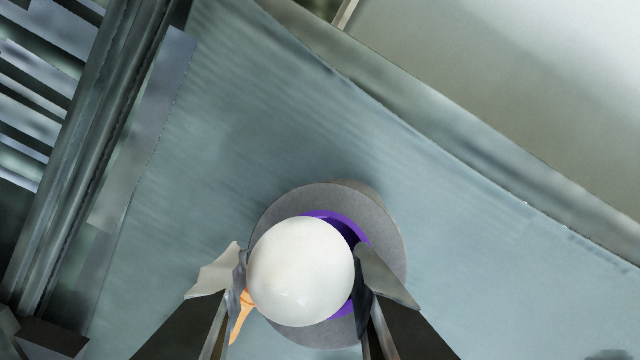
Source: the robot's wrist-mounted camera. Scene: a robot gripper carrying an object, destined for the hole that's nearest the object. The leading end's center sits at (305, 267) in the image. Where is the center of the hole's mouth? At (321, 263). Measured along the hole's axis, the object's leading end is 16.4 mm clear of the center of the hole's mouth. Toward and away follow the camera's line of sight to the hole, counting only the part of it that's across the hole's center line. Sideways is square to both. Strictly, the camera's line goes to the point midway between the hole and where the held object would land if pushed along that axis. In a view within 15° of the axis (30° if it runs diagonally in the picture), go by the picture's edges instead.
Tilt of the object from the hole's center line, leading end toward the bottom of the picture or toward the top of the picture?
up
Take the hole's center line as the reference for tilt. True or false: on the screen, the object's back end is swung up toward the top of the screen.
False
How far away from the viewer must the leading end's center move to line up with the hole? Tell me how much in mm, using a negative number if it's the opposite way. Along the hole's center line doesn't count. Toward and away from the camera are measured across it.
-2.1
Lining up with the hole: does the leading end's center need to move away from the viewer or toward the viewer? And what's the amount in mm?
2.1 mm toward
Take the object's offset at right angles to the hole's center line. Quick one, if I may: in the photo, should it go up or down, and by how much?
Down, 1.1 mm
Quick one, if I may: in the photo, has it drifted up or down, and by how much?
Up, 1.1 mm
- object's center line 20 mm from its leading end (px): (287, 277)
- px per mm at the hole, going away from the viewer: 2.3
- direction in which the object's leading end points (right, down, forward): [0.24, 0.08, 0.97]
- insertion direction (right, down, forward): [0.25, 0.13, 0.96]
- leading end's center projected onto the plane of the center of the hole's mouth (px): (316, 262)
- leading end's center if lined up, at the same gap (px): (310, 268)
